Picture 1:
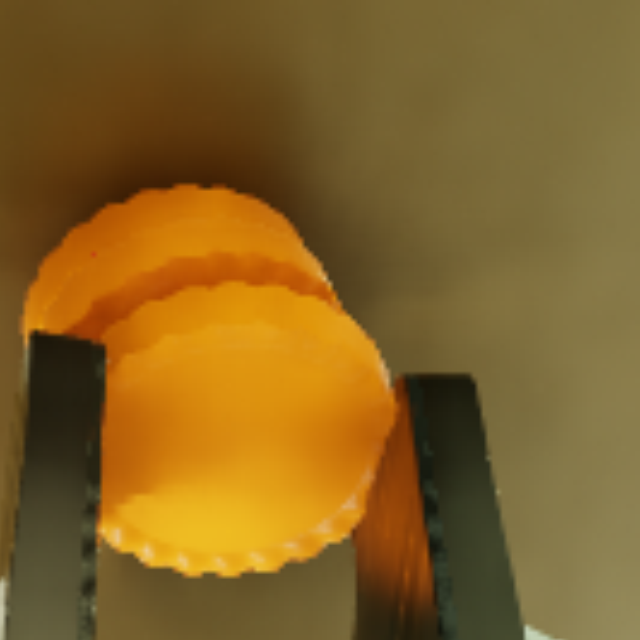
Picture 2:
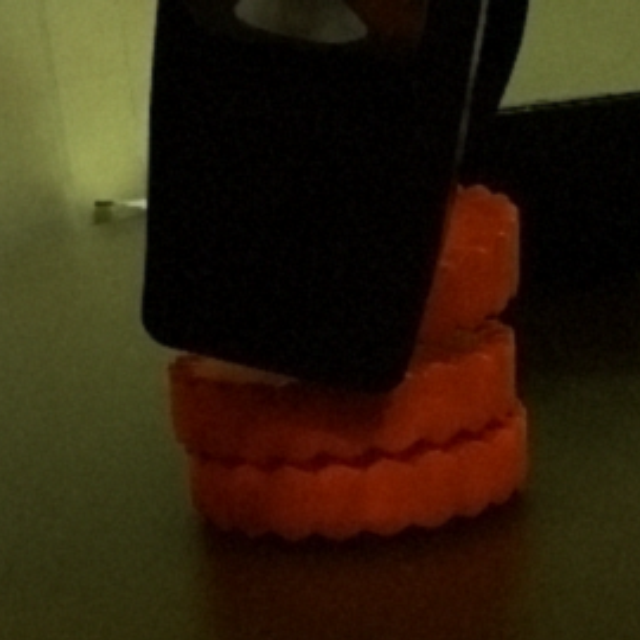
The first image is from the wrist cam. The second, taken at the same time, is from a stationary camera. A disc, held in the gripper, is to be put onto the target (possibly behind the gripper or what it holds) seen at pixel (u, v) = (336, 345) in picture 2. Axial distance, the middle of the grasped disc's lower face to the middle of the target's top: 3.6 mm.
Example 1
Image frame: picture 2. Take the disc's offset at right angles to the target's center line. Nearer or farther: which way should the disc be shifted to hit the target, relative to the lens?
Nearer

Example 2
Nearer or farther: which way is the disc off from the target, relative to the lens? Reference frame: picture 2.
Farther

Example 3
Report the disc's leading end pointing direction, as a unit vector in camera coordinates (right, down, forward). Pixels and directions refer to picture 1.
[-0.09, -0.54, 0.84]

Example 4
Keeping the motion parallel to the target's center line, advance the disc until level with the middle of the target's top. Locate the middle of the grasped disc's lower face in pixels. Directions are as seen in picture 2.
(343, 341)

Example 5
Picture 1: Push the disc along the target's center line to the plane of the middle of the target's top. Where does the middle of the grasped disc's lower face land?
(219, 387)

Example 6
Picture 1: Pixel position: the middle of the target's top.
(202, 385)

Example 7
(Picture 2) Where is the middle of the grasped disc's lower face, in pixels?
(340, 301)

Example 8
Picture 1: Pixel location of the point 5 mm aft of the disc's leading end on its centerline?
(232, 447)

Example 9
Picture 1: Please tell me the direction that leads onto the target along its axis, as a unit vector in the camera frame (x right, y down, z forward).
[-0.26, -0.53, 0.81]

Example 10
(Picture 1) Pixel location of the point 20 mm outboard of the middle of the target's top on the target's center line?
(256, 534)

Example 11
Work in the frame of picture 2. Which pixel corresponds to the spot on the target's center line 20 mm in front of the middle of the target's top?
(319, 109)

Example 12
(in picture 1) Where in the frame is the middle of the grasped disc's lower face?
(228, 411)

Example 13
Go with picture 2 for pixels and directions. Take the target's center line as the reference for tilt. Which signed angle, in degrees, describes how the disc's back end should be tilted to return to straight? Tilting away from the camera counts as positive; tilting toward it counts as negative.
+10°

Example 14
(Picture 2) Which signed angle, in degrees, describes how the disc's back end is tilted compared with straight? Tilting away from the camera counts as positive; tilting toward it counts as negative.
-10°

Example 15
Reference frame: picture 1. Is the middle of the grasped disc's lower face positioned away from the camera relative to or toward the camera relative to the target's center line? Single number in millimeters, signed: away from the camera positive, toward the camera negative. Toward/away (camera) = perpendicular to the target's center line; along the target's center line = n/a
1.1

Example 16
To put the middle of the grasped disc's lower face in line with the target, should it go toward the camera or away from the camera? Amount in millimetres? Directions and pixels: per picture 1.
toward, 1.1 mm
